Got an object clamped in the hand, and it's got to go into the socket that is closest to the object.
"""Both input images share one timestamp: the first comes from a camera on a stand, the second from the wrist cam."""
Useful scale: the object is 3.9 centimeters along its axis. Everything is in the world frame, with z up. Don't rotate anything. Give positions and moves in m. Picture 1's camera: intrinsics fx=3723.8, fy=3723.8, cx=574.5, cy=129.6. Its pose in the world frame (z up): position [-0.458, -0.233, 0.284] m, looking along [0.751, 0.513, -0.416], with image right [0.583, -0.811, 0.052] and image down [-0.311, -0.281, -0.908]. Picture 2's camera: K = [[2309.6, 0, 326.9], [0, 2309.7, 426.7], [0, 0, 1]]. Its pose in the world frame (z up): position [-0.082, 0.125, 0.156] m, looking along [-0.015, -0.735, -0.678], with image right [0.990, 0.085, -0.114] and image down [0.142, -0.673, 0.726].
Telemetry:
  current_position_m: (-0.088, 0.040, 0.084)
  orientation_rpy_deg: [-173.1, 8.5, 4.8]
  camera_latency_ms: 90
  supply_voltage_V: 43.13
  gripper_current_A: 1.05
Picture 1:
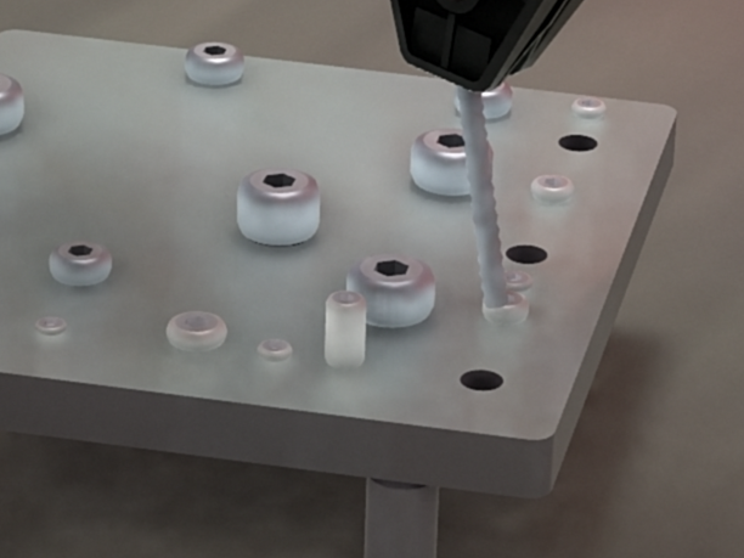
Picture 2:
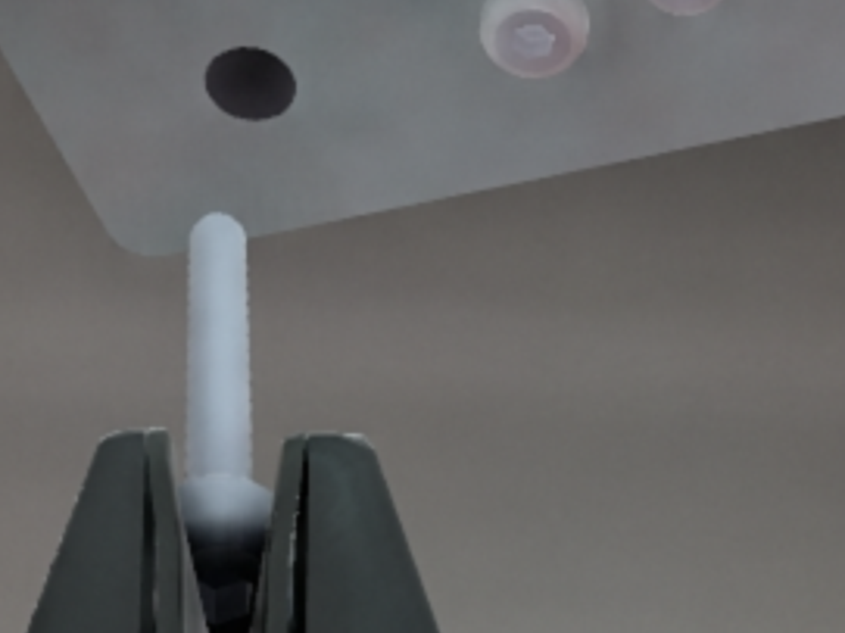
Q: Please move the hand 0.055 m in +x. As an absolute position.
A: (-0.033, 0.040, 0.084)
